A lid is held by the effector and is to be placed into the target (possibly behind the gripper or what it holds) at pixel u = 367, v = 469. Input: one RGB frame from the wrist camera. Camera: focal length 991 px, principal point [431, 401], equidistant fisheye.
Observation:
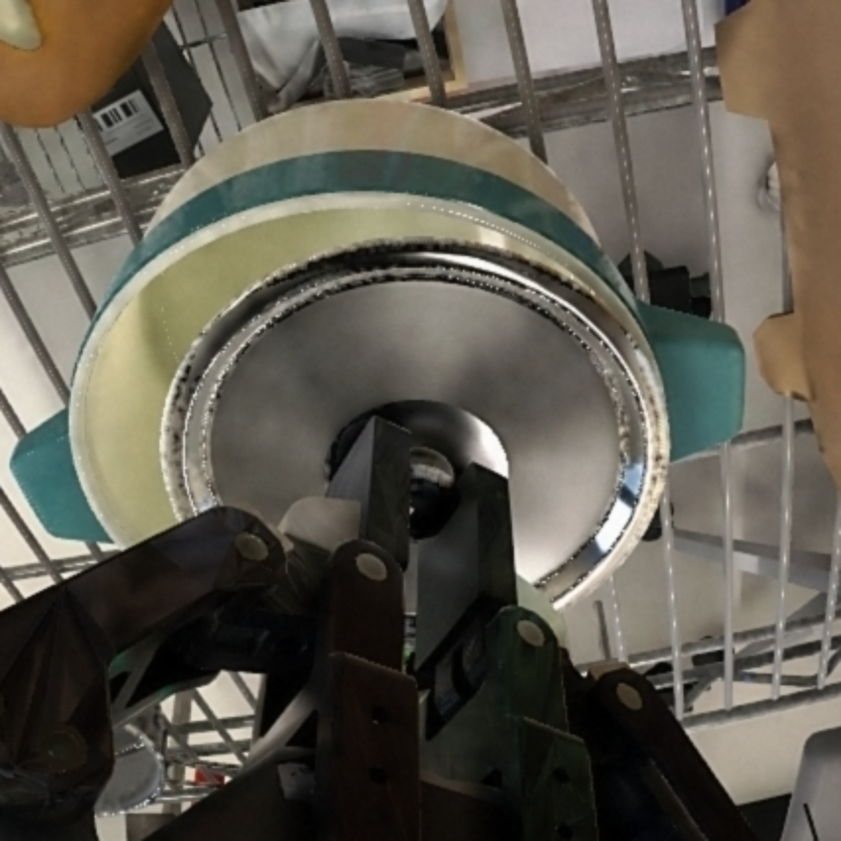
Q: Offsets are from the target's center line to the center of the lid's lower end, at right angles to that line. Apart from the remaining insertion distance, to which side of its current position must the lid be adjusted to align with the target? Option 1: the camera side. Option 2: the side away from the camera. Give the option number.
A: 2
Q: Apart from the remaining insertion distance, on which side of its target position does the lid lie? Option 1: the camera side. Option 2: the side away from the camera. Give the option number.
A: 1
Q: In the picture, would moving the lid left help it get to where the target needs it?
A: Yes
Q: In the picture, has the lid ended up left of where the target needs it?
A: No
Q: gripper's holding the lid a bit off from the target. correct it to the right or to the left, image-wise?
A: to the left
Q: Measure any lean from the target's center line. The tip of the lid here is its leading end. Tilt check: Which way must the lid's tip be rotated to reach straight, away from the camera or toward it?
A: The tip must be rotated 5° toward the camera.
